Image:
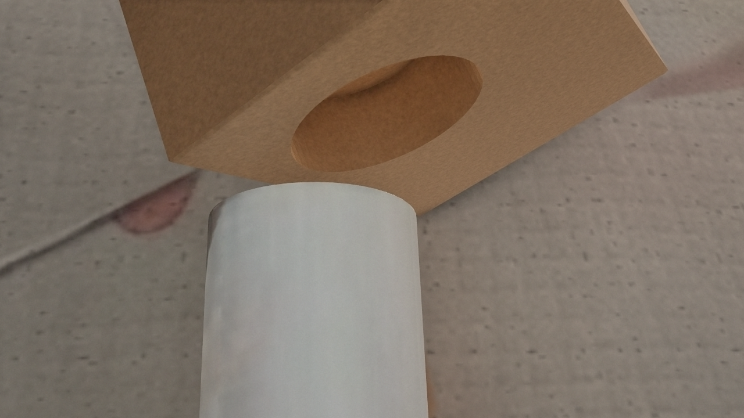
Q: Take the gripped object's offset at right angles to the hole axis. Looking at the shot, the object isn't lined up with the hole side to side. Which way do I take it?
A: Right
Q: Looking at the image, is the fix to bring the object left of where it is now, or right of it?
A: The fix is to bring it right.
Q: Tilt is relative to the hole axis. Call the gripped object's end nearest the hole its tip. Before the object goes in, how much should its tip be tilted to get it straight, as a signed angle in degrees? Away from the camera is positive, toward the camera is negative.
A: -3°
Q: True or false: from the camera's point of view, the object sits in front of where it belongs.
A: True
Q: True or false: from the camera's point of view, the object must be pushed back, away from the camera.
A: True
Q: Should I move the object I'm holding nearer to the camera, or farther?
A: I should move it farther.
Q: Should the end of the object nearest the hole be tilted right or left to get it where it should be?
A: left
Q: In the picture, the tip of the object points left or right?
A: right
